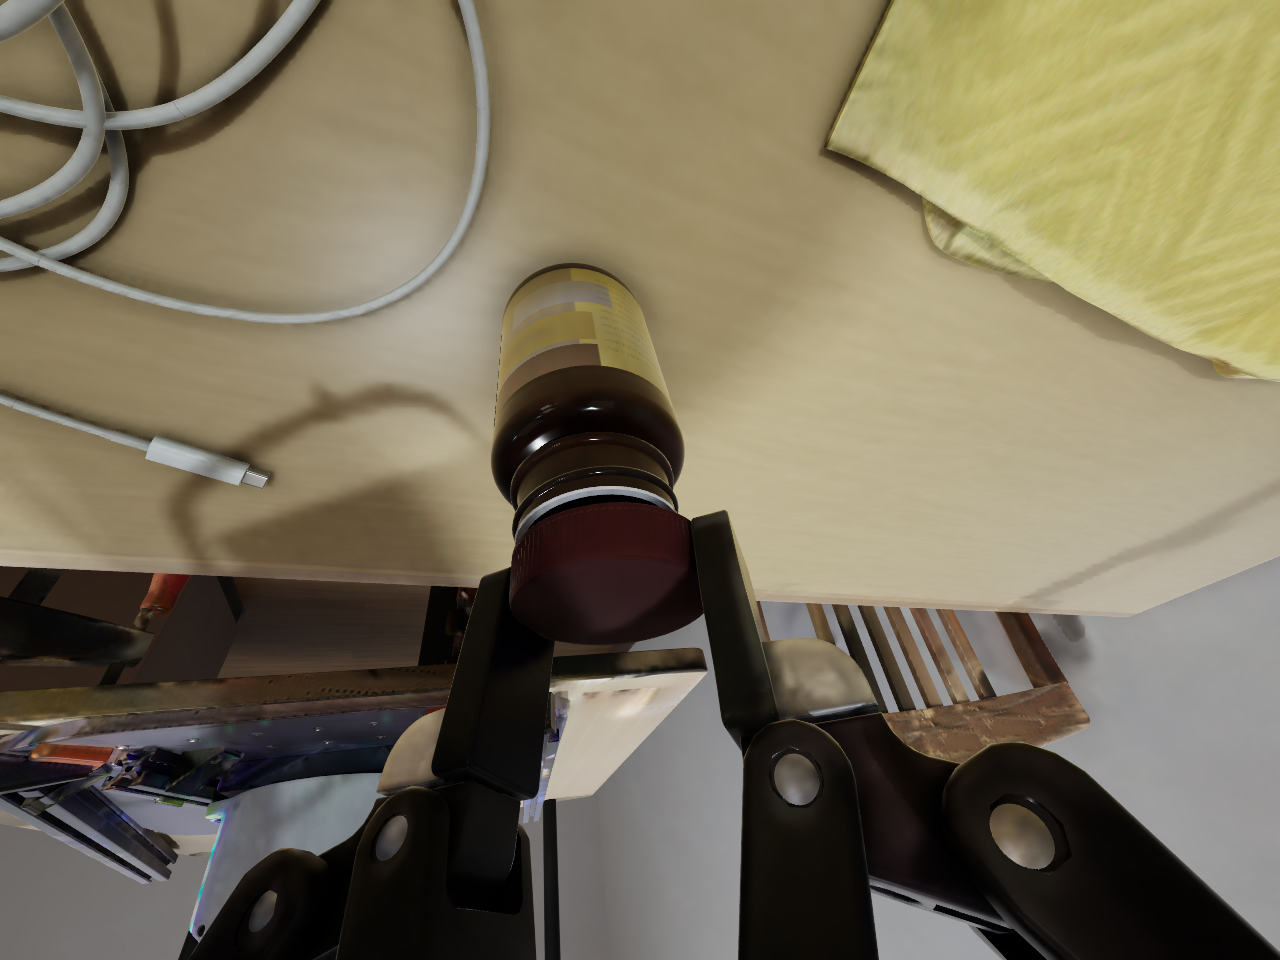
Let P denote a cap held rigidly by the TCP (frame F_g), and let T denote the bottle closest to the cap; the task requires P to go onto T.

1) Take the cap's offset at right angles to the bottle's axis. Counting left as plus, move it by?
1.9 mm
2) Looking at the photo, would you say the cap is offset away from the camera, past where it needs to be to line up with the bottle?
Yes
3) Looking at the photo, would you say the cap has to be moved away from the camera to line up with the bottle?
No
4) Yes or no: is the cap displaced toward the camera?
No
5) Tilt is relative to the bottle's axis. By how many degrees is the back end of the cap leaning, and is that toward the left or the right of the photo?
3.9°, toward the left.
